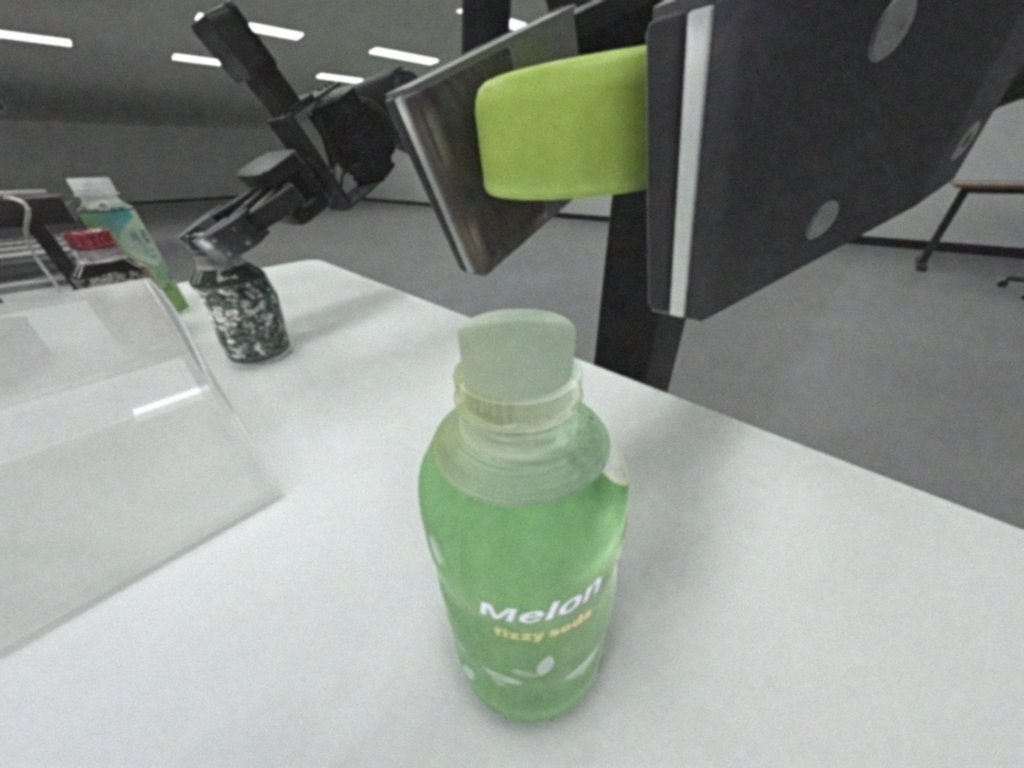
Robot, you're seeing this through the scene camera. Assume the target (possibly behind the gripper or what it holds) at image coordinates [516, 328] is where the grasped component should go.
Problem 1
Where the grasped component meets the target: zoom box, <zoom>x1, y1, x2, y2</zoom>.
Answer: <zoom>340, 0, 930, 590</zoom>
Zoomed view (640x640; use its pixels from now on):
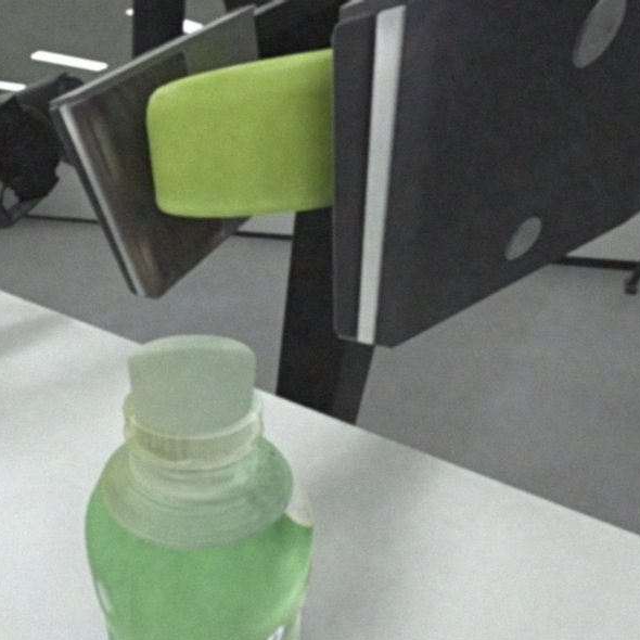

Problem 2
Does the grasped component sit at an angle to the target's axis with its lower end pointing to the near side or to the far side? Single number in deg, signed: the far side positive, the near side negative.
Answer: 6

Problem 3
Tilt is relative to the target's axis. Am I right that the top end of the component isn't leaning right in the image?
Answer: Yes

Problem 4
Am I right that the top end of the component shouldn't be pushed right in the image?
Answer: No

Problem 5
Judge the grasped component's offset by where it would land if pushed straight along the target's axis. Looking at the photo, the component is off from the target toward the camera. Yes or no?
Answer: Yes

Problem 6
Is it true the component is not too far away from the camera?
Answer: Yes

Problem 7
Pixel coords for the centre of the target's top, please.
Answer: x=191, y=356

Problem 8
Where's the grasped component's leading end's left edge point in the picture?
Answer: x=158, y=203

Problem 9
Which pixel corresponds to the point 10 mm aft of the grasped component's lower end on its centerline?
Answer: x=273, y=90

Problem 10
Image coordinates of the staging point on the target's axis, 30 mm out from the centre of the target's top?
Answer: x=187, y=183

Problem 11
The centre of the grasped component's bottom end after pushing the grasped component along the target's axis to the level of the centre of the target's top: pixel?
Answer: x=256, y=384
